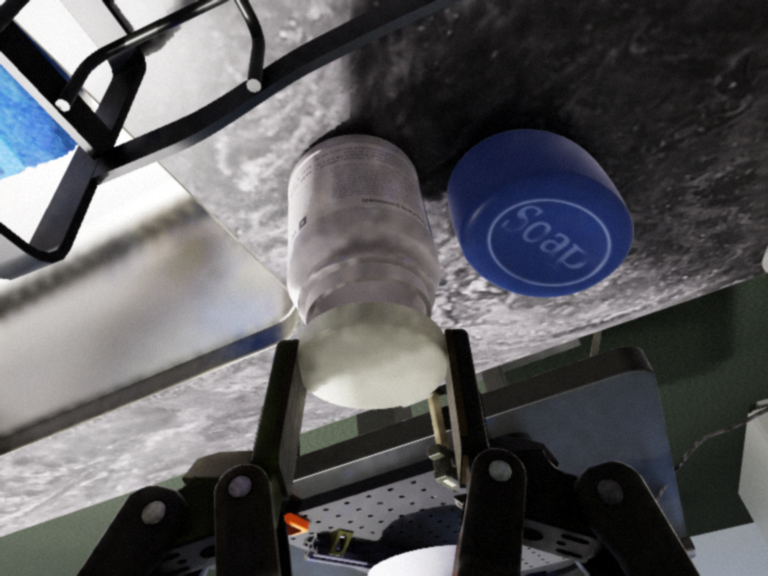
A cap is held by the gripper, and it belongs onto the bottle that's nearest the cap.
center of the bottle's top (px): [369, 320]
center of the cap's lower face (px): [372, 349]
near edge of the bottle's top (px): [364, 277]
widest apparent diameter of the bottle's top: 127 px
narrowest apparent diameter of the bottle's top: 78 px
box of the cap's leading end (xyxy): [297, 301, 446, 389]
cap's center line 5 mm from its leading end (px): [372, 364]
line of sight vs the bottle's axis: 52°
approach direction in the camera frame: [-0.11, -0.74, 0.66]
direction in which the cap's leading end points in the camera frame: [-0.02, -0.74, 0.68]
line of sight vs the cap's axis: 54°
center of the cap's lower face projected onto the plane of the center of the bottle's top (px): [370, 329]
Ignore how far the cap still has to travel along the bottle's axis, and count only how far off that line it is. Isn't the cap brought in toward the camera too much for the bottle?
No
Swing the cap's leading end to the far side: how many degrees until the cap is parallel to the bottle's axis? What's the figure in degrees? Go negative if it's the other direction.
-1
